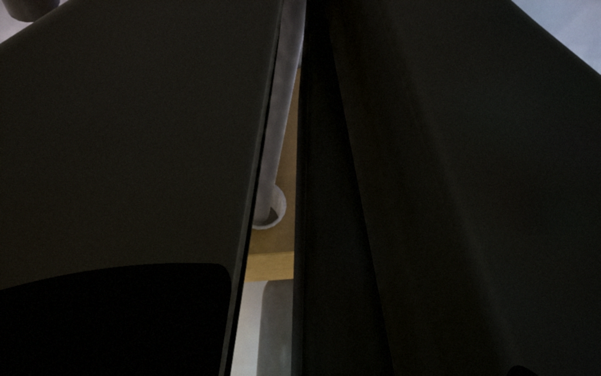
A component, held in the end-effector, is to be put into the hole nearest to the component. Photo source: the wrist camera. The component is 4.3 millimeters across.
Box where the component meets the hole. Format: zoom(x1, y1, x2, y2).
zoom(220, 150, 350, 280)
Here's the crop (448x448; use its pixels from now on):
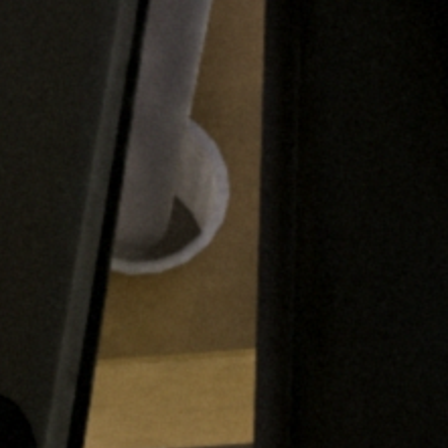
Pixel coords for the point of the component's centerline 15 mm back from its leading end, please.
(148, 117)
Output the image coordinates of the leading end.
(133, 217)
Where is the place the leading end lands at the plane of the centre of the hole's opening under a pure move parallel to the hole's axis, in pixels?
(132, 222)
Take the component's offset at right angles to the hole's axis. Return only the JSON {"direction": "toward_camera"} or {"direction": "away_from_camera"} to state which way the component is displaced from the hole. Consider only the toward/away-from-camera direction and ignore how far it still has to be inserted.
{"direction": "toward_camera"}
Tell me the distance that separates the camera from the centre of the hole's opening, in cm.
13.9 cm
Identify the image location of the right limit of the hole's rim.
(217, 195)
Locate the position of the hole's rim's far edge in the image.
(144, 113)
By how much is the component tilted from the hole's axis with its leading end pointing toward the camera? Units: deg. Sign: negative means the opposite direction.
+1
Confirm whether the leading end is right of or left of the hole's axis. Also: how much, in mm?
0 mm
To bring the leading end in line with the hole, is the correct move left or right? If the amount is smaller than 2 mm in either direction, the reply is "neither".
neither
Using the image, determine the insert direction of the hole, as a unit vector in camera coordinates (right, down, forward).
[-0.10, 0.38, 0.92]
